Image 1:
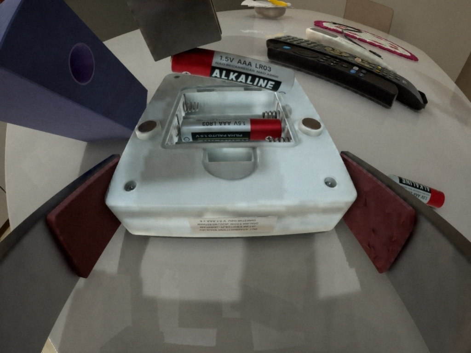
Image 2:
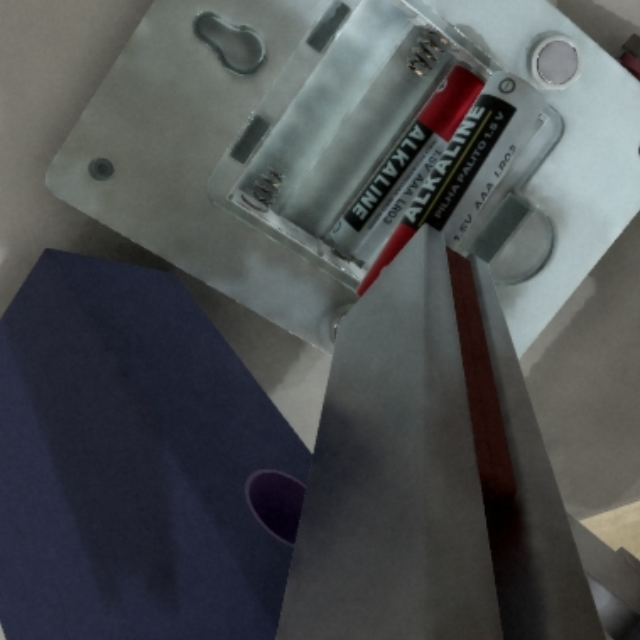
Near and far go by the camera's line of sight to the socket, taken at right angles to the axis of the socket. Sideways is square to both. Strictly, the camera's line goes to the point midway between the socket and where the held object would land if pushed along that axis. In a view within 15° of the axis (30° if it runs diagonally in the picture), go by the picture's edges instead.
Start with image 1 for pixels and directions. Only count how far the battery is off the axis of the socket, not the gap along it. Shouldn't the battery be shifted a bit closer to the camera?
Yes
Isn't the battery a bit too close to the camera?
No
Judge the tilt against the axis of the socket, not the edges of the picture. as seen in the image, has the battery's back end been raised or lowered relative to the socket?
it's been lowered.
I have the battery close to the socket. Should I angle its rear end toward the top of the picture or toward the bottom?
Top
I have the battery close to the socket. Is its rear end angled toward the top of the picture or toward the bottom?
Bottom
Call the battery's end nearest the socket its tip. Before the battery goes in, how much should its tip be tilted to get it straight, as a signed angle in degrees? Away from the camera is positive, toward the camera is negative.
+4°
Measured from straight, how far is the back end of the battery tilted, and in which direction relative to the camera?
4°, away from the camera
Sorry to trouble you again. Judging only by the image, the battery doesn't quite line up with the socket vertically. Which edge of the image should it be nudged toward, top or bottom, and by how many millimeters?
Top, 5 mm
